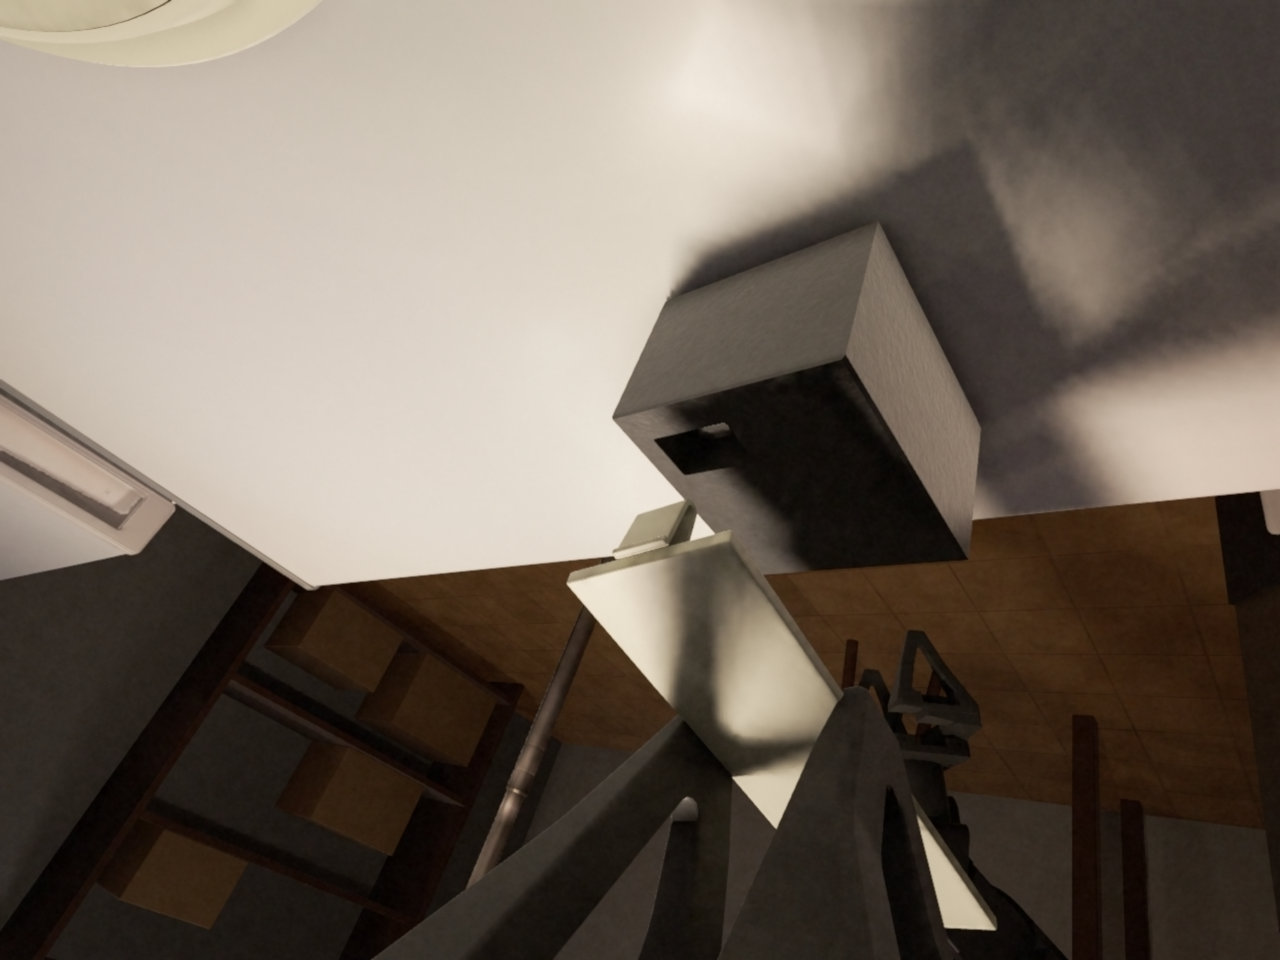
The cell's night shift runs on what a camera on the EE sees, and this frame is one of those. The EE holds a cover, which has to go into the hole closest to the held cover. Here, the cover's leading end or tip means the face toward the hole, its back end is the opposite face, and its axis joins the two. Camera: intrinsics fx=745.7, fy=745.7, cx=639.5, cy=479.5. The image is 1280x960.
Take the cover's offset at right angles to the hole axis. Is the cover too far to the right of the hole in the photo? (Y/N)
N
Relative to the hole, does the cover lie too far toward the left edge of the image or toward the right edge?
It lies too far toward the left edge.
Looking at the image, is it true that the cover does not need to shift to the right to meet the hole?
No
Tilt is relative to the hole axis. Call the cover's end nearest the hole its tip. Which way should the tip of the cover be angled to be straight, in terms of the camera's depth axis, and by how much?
Toward the camera, 14°
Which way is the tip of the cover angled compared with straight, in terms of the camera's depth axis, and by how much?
Away from the camera, 14°
